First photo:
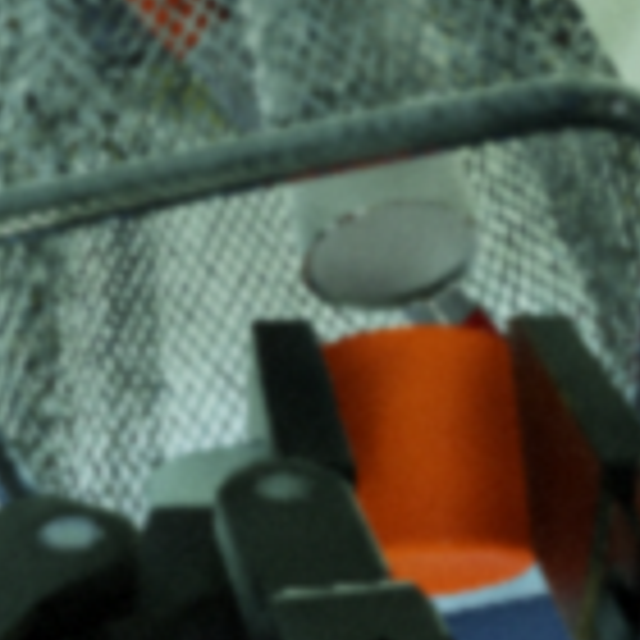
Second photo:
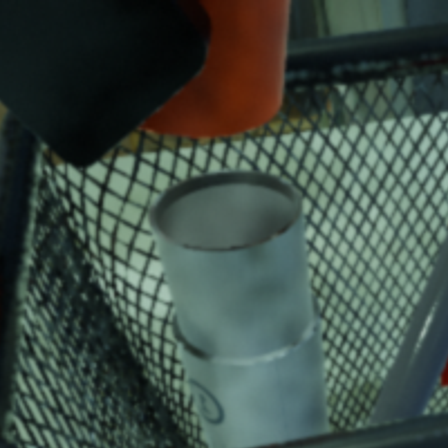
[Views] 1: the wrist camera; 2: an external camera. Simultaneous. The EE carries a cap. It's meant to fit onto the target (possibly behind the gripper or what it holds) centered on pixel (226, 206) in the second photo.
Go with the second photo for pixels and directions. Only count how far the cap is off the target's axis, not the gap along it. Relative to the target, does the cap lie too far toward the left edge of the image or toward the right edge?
It lies too far toward the left edge.
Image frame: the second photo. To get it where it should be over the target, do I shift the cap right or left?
right
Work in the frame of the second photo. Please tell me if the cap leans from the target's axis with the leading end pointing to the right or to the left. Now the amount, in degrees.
Left, 12°
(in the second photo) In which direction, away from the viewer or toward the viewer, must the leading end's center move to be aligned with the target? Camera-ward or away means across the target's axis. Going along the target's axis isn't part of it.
Away
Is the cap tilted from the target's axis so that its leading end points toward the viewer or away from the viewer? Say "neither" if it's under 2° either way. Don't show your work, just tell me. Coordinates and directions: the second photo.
Away
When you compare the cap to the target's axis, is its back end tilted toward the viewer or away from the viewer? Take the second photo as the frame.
Toward
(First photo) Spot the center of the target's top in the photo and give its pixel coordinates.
[393, 259]
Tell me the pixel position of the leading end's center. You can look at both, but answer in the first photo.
[401, 367]
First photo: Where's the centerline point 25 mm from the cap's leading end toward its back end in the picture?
[420, 575]
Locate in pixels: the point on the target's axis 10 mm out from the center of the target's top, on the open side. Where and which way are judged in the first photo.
[408, 324]
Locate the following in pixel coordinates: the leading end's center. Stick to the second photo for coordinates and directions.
[175, 79]
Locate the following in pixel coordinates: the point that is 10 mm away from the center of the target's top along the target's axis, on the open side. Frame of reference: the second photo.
[212, 136]
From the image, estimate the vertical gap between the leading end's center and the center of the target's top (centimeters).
1.79 cm
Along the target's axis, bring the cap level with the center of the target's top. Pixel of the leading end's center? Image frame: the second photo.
[206, 217]
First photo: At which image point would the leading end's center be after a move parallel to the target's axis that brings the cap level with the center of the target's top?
[375, 247]
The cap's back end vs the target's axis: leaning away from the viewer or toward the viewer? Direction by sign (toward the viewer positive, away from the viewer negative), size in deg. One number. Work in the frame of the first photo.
-11
